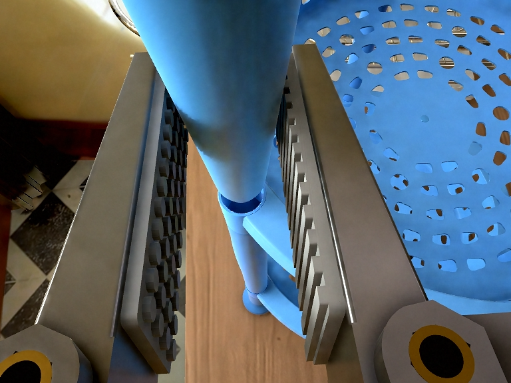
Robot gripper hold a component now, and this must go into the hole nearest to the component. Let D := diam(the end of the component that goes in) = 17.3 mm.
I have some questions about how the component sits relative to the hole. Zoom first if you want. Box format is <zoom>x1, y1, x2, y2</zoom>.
<zoom>140, 40, 320, 220</zoom>
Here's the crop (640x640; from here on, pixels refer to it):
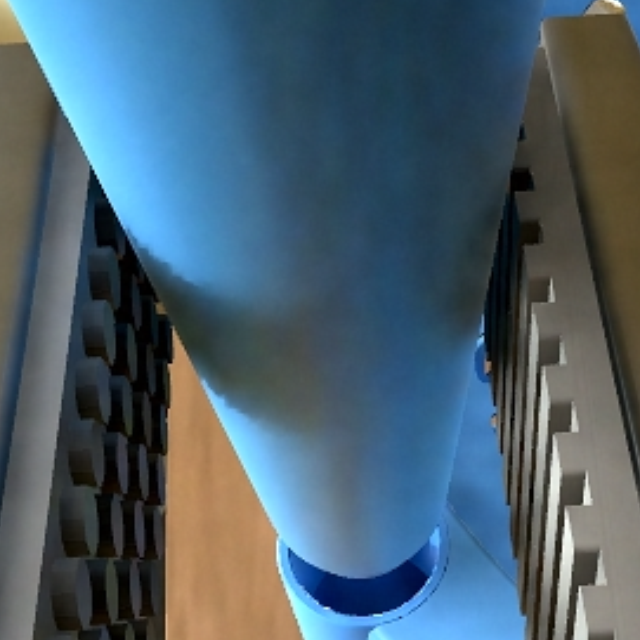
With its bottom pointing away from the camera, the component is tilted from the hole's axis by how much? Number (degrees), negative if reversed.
14
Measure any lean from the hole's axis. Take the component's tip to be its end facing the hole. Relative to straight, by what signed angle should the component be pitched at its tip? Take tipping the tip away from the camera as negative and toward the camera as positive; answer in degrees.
+14°
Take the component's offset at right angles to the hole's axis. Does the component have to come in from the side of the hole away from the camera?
Yes
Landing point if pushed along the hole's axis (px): (362, 529)
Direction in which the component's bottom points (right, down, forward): [-0.01, 0.16, 0.99]
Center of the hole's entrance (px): (363, 545)
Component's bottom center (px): (359, 512)
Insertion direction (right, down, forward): [0.03, 0.38, 0.92]
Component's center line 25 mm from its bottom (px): (354, 473)
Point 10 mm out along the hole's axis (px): (359, 514)
